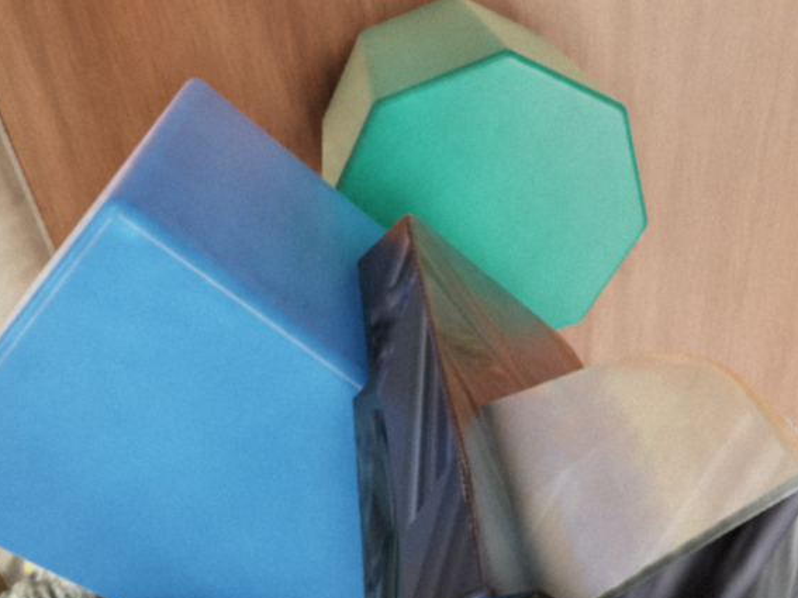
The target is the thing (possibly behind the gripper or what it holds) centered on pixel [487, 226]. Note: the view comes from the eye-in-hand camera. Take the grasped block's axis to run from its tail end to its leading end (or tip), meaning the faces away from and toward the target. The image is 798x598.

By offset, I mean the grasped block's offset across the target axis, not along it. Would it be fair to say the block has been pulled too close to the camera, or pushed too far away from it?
pushed
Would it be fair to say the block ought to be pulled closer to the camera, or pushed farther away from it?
pulled
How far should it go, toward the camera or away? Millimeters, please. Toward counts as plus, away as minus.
+4 mm
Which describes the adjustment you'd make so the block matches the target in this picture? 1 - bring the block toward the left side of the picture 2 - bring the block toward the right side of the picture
2
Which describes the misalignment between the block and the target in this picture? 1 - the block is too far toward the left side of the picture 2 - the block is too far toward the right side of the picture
1
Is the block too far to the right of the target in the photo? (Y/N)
N
